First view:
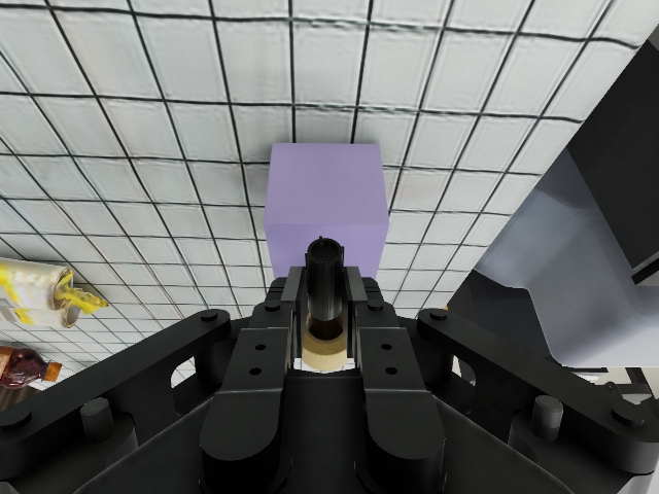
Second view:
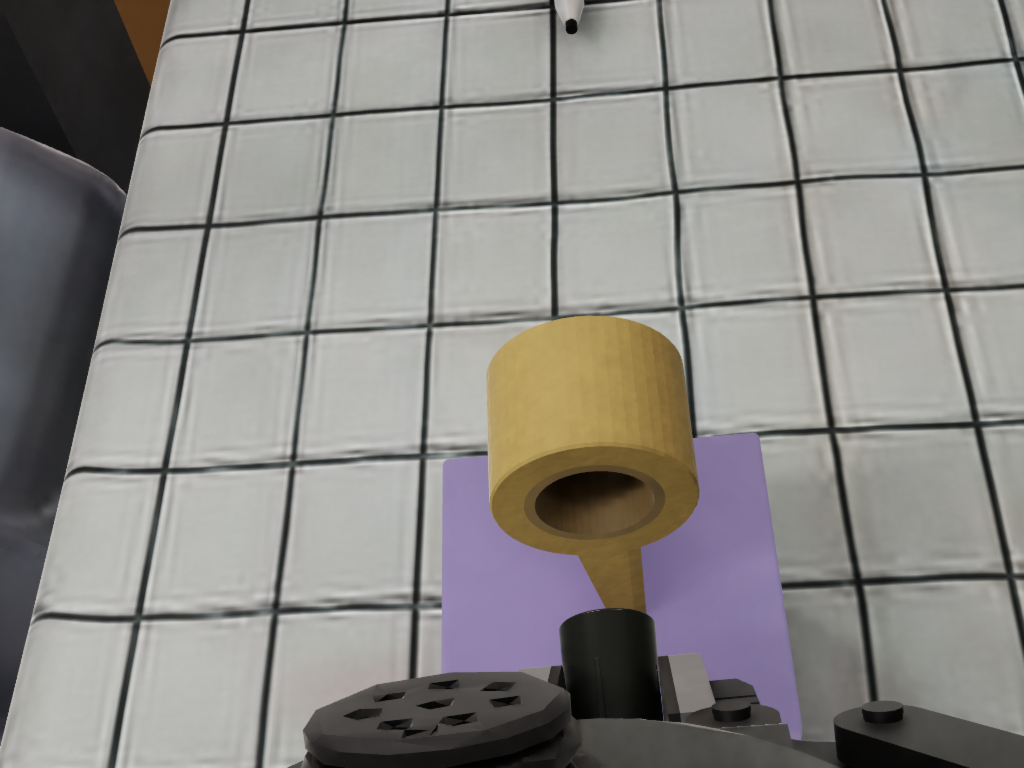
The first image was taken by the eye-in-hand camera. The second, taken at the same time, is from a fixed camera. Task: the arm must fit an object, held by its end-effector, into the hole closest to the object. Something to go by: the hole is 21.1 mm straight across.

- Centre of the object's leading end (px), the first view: [325, 305]
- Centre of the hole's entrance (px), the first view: [326, 321]
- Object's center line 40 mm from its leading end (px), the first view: [324, 253]
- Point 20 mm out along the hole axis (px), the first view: [326, 305]
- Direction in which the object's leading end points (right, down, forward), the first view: [-0.01, 0.63, 0.78]
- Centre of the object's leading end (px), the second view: [606, 626]
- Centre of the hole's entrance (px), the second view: [594, 503]
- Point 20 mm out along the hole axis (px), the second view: [602, 605]
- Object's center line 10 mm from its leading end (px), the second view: [611, 684]
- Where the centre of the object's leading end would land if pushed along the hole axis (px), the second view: [596, 494]
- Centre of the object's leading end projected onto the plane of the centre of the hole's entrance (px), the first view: [325, 326]
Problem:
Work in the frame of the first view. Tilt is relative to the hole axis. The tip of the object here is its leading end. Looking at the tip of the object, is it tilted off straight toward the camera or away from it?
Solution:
Toward
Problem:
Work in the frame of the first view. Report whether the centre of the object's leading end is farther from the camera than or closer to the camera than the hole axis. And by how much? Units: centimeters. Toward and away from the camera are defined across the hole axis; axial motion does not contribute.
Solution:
Closer, 0.29 cm
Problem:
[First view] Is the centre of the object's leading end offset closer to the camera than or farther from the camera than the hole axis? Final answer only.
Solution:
Closer
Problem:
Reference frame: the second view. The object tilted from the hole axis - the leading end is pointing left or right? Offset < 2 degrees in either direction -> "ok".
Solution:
ok
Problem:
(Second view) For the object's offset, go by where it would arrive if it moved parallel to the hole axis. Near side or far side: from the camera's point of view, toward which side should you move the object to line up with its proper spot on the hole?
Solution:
Far side
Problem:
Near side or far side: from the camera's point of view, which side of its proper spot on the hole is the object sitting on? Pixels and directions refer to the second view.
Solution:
Near side
